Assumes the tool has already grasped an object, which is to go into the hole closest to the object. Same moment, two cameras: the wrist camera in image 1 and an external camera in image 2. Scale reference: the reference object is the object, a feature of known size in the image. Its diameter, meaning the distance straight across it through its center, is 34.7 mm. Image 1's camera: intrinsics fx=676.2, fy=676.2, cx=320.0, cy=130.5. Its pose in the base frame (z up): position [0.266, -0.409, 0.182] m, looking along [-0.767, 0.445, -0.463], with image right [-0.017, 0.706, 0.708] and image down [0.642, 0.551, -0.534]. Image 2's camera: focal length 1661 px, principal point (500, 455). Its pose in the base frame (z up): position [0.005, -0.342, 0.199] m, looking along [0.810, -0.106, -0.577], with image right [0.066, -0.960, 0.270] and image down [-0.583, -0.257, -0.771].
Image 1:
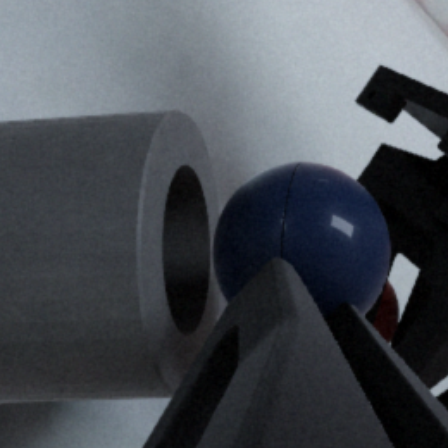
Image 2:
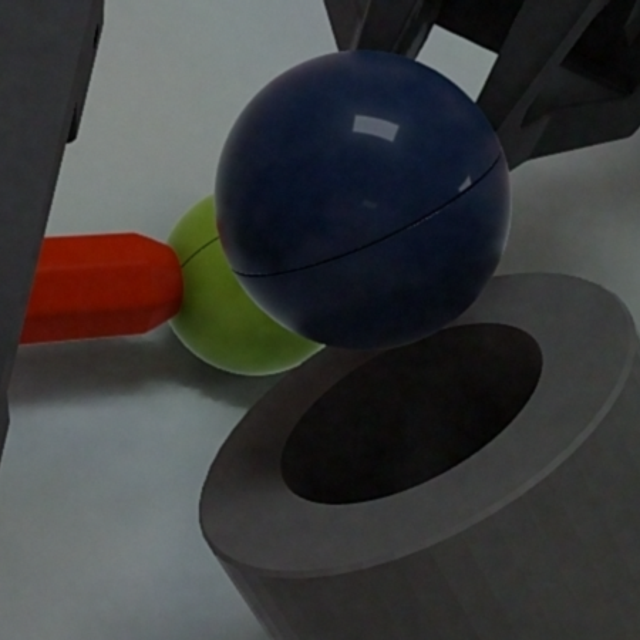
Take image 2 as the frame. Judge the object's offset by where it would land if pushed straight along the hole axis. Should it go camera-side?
Yes.
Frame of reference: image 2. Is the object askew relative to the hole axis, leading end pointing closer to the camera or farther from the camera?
closer
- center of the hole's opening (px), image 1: (189, 248)
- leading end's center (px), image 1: (217, 246)
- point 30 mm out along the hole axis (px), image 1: (330, 241)
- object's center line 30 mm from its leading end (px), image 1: (365, 252)
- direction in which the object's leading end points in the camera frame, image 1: [-0.98, 0.00, 0.18]
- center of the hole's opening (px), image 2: (409, 409)
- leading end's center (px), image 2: (422, 329)
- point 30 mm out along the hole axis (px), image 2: (297, 203)
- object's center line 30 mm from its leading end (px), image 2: (318, 103)
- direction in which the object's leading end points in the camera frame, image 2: [0.37, 0.83, 0.41]
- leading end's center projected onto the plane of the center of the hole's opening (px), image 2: (448, 379)
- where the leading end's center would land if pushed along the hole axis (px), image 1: (180, 248)
